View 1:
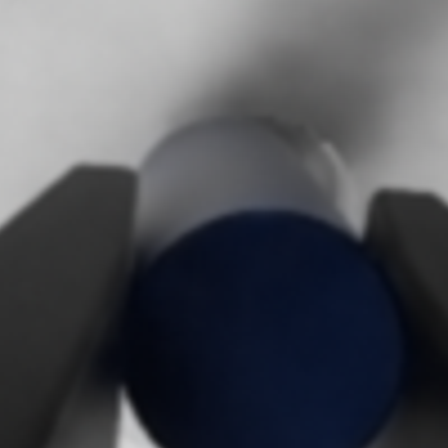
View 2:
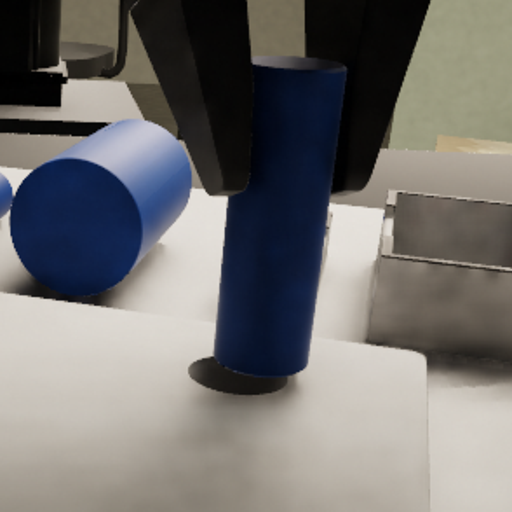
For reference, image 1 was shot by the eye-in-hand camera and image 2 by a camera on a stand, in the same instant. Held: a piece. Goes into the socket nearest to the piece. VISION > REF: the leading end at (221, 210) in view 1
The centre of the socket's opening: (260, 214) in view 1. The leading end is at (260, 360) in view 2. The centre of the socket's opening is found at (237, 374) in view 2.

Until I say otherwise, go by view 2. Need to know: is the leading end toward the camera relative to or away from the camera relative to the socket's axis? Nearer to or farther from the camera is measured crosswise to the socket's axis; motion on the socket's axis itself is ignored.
Away
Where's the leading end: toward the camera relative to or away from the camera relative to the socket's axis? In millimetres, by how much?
Away, 0.8 mm
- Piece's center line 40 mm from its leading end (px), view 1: (254, 317)
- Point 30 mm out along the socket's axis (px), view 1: (286, 287)
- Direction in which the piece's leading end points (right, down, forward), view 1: [-0.06, -0.22, 0.97]
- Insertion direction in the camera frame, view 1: [-0.05, -0.22, 0.97]
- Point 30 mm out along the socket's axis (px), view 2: (257, 202)
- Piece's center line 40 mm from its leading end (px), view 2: (286, 122)
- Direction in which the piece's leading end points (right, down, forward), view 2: [-0.03, 0.92, 0.40]
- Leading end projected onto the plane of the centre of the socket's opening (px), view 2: (258, 374)
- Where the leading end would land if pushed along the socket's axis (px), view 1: (220, 205)
